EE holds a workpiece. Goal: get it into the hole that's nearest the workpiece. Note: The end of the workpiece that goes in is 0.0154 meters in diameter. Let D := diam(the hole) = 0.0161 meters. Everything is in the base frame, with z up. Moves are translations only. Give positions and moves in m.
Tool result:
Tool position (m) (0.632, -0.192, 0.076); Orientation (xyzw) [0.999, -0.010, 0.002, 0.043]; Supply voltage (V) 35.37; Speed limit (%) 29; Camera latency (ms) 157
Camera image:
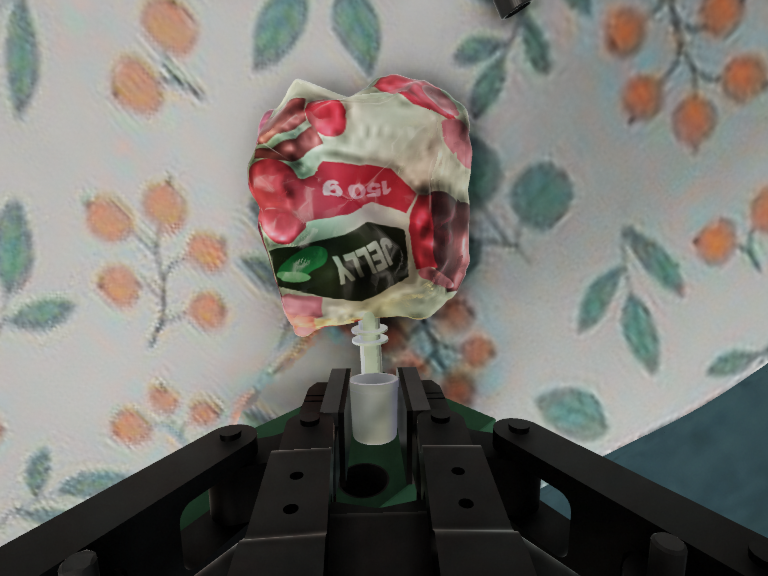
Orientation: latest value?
[0.999, -0.010, 0.002, 0.043]

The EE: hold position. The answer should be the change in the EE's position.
(0.000, 0.000, 0.000)
